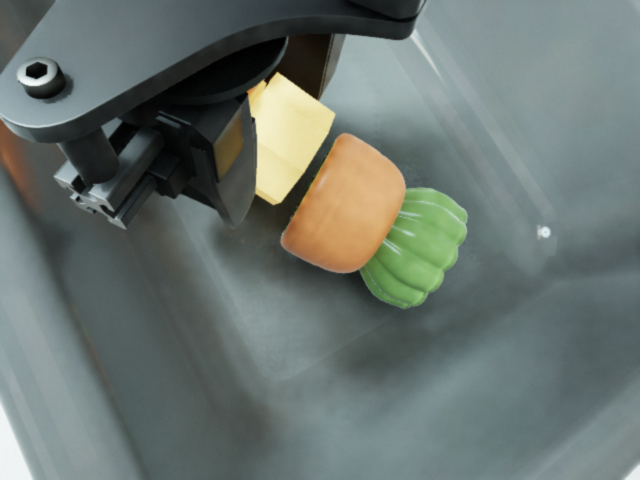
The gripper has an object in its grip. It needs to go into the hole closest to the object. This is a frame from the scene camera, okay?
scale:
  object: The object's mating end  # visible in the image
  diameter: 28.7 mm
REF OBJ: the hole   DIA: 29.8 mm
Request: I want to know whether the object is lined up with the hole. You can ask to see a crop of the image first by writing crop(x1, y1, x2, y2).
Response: crop(220, 70, 420, 270)
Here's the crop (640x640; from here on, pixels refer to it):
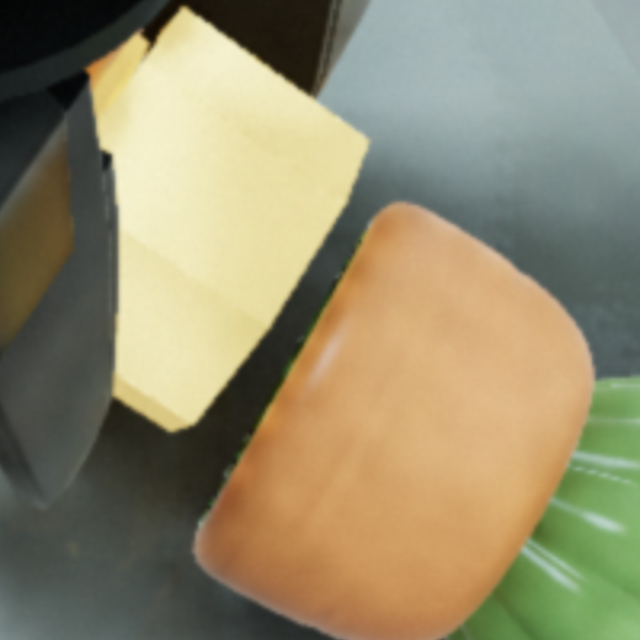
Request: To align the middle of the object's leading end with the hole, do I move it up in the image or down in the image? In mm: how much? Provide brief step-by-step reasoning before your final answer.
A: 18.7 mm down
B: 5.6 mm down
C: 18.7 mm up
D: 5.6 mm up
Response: Leading end at [268, 291], hole at [285, 376]
Gap along the axis ≈ 4.8 mm
Pushed straight in, it lands at [316, 319]
Its miss has a component of 65.1 px up in the image
Scale that way ≈ 11.58 px/mm
Offset = 65.1 / 11.58 = 5.6 mm
So: B
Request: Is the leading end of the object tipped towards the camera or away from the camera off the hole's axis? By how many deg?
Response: 8 degrees away
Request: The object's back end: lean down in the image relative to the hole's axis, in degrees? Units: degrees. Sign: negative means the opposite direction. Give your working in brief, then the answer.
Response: Leading end at [268, 291]
10 mm back along its center line: [171, 226]
If it were straight, that would be at [167, 233]
The difference has a component of 7.5 px up in the image
At about 11.69 px/mm, that's 7.5 / 11.69 = 0.6 mm
Its back end leans asin(0.6 / 10) = 3° that way, so its leading end points down in the image
So: -3
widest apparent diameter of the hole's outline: 354 px
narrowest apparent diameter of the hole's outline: 10 px
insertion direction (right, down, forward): [0.87, 0.49, 0.10]
